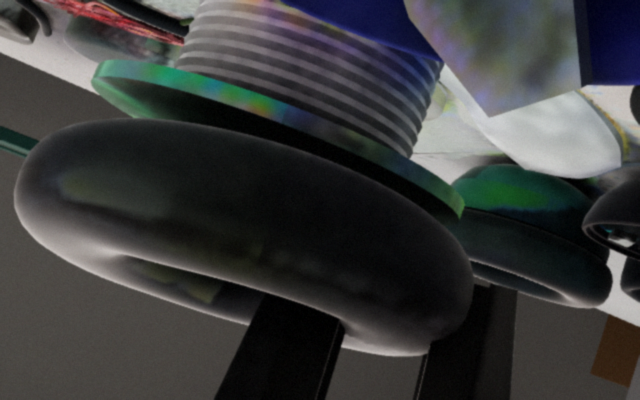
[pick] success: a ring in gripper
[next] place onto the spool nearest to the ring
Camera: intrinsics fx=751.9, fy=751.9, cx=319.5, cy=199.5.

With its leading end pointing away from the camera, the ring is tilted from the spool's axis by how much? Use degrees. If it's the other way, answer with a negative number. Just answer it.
9
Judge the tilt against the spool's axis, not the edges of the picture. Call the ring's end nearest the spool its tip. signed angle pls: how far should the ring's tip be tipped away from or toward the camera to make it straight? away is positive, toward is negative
-9°
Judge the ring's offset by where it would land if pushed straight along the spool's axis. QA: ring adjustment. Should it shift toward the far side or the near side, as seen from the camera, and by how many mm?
Near side, 2.9 mm
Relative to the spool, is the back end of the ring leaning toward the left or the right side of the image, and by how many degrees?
Toward the right side, 4 degrees
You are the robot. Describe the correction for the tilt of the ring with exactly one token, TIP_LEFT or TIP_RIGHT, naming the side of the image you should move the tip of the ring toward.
TIP_RIGHT
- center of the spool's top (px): (276, 159)
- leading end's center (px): (258, 206)
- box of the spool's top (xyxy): [93, 76, 457, 225]
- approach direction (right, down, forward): [0.34, -0.93, 0.11]
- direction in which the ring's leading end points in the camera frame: [0.26, -0.93, 0.25]
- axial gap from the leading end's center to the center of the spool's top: 9.5 mm
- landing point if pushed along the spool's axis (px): (275, 161)
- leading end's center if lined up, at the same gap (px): (258, 205)
